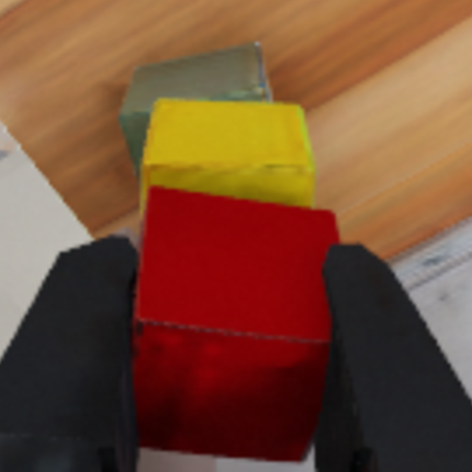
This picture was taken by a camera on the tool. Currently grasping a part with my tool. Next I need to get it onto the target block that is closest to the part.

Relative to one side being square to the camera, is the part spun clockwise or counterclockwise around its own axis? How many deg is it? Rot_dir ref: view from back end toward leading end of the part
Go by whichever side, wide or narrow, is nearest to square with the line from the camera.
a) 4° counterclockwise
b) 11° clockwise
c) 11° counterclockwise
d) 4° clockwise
b
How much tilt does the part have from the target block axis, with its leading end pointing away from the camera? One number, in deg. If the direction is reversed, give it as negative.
-8
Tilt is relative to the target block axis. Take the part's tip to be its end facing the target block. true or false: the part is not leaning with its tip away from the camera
true
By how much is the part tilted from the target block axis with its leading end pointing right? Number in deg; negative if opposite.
0
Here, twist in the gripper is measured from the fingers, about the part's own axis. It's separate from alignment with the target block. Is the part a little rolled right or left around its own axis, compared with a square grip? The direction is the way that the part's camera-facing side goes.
right
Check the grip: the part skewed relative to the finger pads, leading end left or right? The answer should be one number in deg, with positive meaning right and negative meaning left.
0
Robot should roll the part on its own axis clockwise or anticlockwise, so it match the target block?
anticlockwise
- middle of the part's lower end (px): (226, 263)
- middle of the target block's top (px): (226, 242)
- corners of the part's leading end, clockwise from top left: (147, 183), (335, 209), (294, 330), (126, 309)
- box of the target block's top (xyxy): [140, 162, 318, 311]
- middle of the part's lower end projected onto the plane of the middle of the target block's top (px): (226, 244)
